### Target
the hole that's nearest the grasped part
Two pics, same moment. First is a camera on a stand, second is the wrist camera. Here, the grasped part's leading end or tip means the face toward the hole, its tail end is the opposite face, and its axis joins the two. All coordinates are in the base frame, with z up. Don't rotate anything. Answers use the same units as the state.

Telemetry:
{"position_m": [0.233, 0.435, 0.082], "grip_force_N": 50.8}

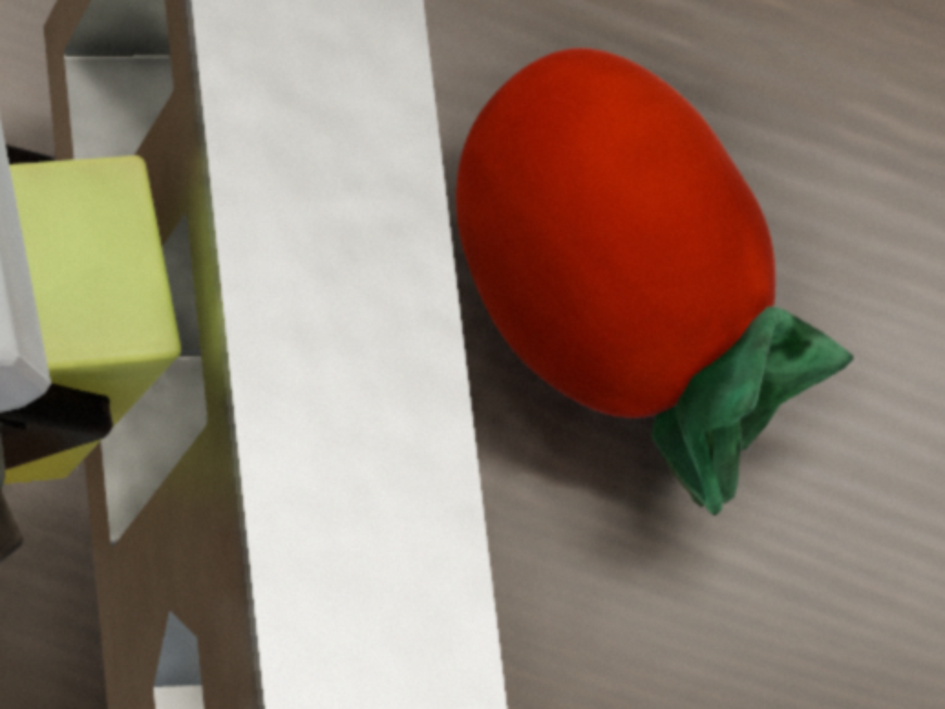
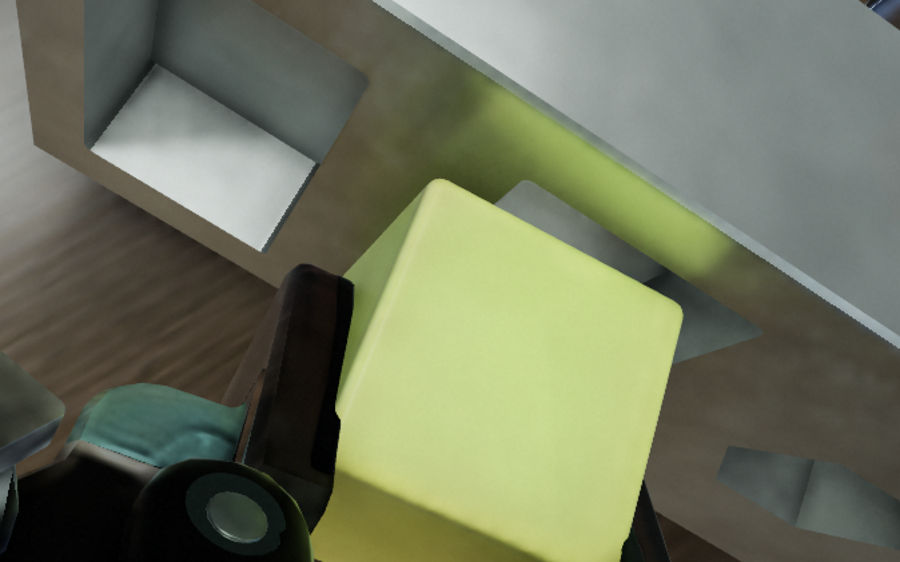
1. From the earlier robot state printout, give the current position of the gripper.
[0.233, 0.435, 0.082]
